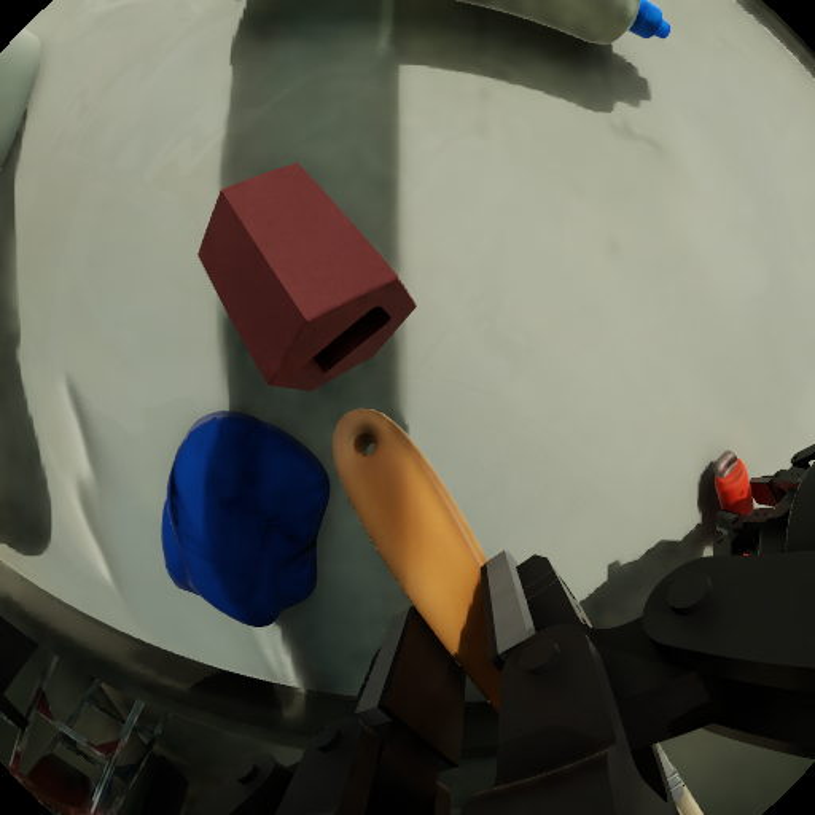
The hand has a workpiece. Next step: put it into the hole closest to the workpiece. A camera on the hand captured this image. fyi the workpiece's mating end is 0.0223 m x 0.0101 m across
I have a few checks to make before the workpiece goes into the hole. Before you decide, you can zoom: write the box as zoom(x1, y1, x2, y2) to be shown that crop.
zoom(170, 250, 620, 700)
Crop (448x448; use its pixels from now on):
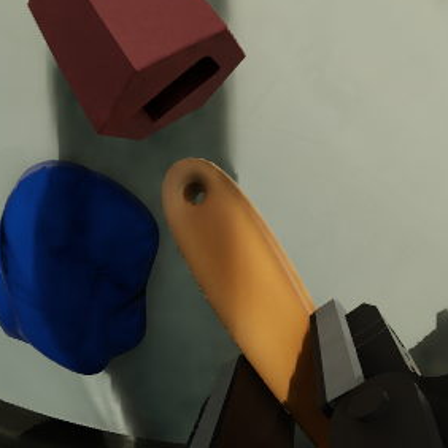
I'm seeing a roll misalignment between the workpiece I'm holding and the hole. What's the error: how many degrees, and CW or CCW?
7° CW
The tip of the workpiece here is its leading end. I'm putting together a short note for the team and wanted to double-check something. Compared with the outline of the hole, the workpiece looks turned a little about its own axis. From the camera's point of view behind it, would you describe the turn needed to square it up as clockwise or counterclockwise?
Counterclockwise
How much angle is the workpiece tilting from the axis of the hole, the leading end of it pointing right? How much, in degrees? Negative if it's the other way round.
3
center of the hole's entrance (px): (177, 91)
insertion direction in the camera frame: [-0.58, -0.80, 0.14]
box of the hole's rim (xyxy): [129, 53, 222, 124]
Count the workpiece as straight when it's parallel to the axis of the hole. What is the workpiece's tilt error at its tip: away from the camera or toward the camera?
The tip is off by 18° away from the camera.
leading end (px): (180, 166)
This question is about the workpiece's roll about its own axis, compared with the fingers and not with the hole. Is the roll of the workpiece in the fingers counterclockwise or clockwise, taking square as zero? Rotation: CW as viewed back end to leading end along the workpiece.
clockwise
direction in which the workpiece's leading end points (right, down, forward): [-0.50, -0.74, 0.44]
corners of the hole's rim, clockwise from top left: (129, 118), (207, 53), (222, 68), (152, 124)
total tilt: 18°
